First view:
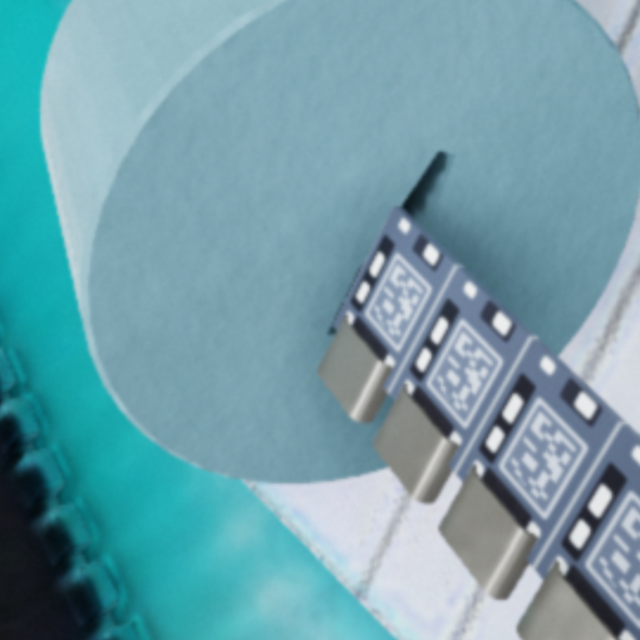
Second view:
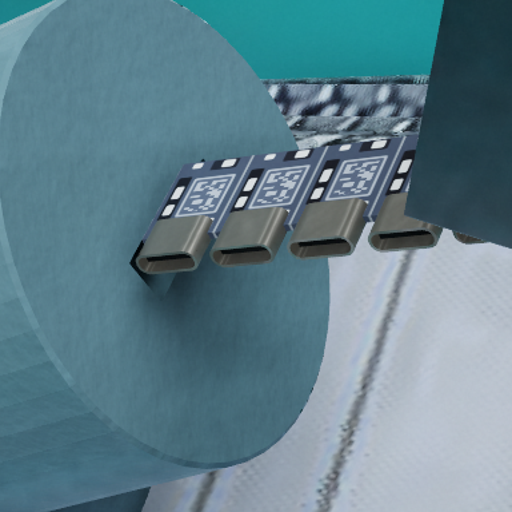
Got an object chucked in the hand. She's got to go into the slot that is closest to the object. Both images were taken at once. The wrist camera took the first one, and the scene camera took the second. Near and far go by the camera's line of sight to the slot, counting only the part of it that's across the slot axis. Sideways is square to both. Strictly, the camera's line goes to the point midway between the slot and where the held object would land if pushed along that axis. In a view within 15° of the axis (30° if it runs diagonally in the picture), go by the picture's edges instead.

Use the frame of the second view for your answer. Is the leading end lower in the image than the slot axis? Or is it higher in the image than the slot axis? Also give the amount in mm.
1.6 mm higher

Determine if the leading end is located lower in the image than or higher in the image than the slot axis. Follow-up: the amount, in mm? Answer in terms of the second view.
1.6 mm higher

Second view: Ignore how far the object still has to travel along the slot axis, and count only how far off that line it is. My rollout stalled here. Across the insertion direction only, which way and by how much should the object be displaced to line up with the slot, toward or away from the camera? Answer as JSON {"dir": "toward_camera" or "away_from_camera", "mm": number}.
{"dir": "away_from_camera", "mm": 5.8}

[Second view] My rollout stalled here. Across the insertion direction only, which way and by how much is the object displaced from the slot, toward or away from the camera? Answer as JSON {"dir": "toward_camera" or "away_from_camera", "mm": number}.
{"dir": "toward_camera", "mm": 5.8}

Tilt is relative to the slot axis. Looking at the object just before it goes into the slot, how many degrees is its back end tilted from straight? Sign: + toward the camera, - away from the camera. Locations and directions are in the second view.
-6°

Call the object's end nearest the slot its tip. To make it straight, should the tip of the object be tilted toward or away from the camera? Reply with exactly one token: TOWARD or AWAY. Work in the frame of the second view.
AWAY
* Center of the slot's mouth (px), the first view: (399, 247)
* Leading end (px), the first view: (356, 284)
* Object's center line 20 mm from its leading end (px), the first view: (474, 411)
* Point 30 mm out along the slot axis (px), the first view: (544, 439)
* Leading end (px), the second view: (157, 215)
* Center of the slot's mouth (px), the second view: (177, 221)
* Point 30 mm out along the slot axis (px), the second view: (358, 158)
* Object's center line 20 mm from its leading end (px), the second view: (293, 199)
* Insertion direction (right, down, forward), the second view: [-0.75, 0.23, 0.62]
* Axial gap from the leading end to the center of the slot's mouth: 1.9 mm
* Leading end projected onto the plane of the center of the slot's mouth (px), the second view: (146, 219)
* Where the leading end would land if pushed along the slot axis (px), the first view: (349, 274)
